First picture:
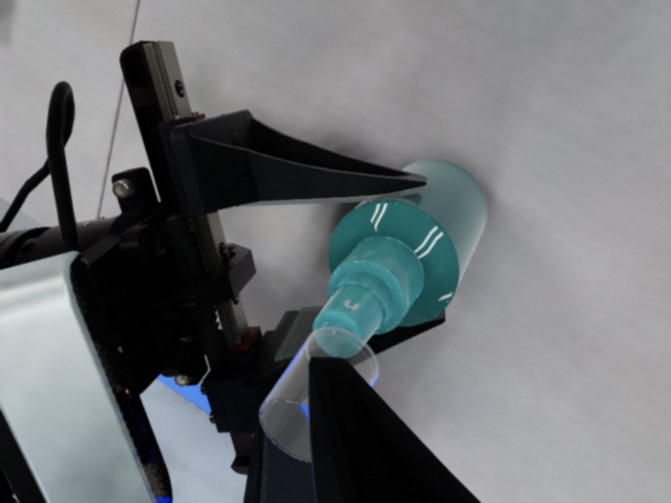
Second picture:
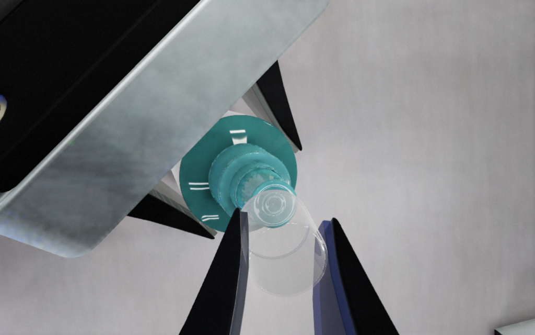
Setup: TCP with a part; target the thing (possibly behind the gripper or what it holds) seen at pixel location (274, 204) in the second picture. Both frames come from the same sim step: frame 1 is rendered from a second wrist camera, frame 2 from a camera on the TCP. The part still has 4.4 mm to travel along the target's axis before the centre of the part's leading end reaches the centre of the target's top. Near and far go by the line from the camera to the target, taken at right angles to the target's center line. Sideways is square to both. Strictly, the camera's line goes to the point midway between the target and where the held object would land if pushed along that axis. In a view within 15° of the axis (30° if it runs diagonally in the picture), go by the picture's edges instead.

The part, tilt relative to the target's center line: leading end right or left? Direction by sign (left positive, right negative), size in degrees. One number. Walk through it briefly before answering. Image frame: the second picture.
Leading end at (273, 224)
20 mm back along its center line: (284, 252)
If it were straight, that would be at (295, 248)
The difference has a component of 11.1 px left
At about 3.98 px/mm, that's 11.1 / 3.98 = 2.8 mm
Its back end leans asin(2.8 / 20) = 8° that way, so its leading end points right
=> -8
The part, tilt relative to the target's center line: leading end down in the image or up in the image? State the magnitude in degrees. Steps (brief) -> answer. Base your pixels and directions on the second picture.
Leading end at (273, 224)
20 mm back along its center line: (284, 252)
If it were straight, that would be at (295, 248)
The difference has a component of 3.6 px down in the image
At about 3.96 px/mm, that's 3.6 / 3.96 = 0.9 mm
Its back end leans asin(0.9 / 20) = 3° that way, so its leading end points up in the image
=> 3° up
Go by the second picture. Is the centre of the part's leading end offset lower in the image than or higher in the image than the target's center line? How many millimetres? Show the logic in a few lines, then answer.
Leading end at (273, 224), target at (274, 204)
Gap along the axis ≈ 4.4 mm
Pushed straight on, it lands at (269, 220)
Its miss has a component of 15.4 px down in the image
Scale that way ≈ 3.34 px/mm
Offset = 15.4 / 3.34 = 4.6 mm
=> 4.6 mm lower
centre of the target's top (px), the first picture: (336, 335)
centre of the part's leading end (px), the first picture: (341, 358)
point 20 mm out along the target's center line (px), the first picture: (303, 379)
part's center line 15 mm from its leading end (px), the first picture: (315, 400)
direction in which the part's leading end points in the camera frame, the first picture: [0.41, -0.49, 0.77]
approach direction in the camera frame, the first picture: [0.39, -0.37, 0.85]
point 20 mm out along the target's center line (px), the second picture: (295, 224)
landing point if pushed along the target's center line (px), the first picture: (347, 349)
